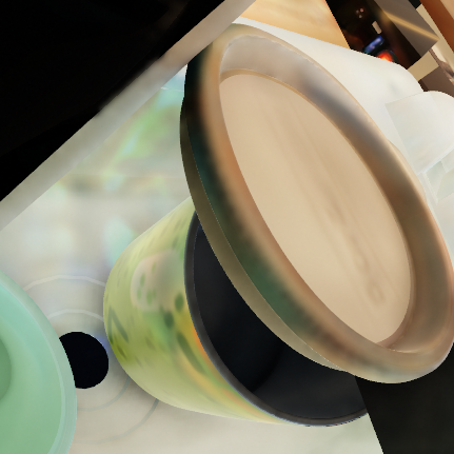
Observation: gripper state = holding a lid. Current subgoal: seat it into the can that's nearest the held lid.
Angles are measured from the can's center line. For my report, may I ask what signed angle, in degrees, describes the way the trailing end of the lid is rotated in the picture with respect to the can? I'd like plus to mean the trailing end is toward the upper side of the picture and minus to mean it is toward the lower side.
+4°
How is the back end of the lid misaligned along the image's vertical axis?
Tilted up
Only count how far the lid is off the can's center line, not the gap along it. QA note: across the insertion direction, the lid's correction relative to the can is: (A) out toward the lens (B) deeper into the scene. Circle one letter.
B
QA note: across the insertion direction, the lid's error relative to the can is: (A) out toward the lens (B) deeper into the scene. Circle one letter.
A
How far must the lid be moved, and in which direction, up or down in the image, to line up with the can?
14.1 mm down
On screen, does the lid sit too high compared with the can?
Yes
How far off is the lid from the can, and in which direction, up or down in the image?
14.1 mm up
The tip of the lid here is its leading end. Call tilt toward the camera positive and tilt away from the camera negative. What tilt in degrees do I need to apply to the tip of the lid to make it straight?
-14°
